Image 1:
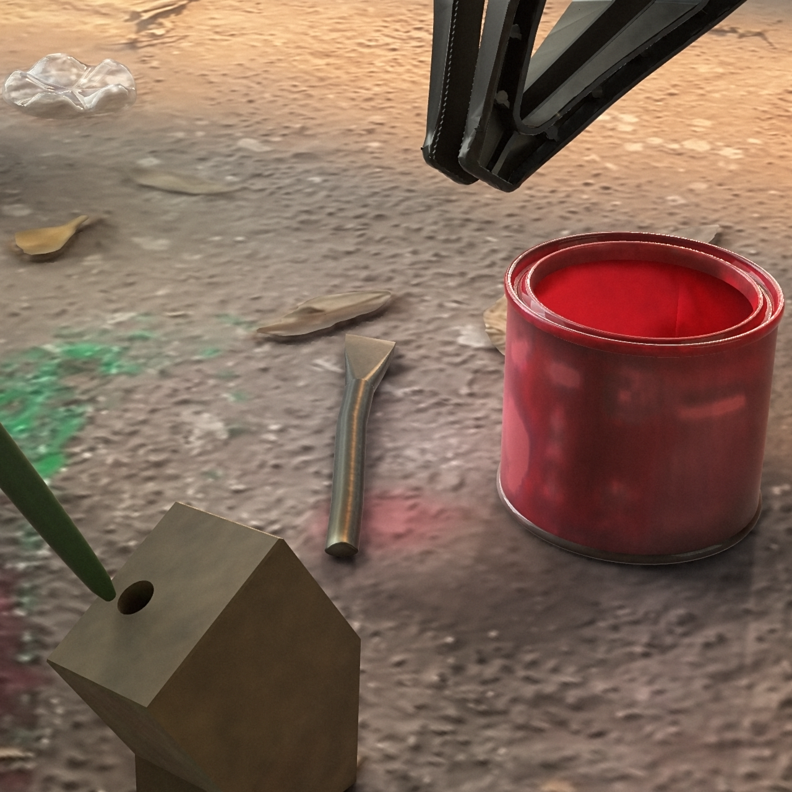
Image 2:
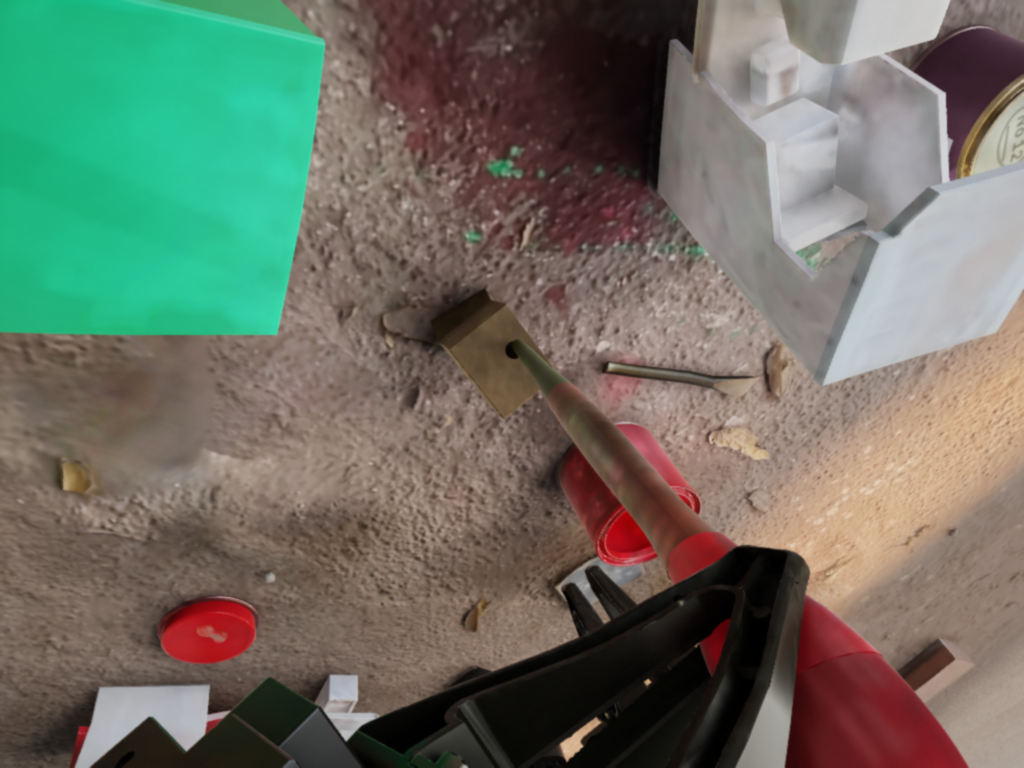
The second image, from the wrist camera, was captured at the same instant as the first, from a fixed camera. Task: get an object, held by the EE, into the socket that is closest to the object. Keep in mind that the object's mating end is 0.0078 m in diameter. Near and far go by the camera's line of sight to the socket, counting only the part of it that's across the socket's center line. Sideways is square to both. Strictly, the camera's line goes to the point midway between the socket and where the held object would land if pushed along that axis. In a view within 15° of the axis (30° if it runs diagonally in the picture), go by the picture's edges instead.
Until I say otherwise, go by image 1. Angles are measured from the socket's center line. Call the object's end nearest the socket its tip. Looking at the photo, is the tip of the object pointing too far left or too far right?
It's pointing too far left.
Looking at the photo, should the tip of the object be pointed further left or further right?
It should be pointed further right.
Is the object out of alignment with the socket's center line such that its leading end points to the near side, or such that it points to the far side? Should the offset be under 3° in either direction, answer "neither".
far side
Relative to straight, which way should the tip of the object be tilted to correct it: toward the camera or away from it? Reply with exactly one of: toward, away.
toward
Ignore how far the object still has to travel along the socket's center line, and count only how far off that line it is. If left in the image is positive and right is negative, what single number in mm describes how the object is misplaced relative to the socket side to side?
+4 mm
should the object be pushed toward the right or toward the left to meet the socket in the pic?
toward the right
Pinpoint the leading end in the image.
(110, 596)
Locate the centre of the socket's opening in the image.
(135, 597)
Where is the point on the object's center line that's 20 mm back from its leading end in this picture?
(68, 542)
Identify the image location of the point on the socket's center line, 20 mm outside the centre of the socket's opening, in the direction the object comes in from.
(87, 543)
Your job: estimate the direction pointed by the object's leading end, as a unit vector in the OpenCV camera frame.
[0.35, 0.65, 0.67]
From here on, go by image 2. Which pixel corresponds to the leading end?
(516, 342)
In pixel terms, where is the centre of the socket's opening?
(514, 350)
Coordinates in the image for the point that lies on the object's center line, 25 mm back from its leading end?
(524, 351)
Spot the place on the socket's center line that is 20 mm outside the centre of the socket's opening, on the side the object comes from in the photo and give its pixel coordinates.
(523, 354)
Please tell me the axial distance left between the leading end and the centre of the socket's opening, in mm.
4
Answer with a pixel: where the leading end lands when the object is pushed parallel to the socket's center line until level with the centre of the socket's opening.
(514, 341)
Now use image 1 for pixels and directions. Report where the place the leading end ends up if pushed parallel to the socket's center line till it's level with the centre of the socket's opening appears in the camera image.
(118, 606)
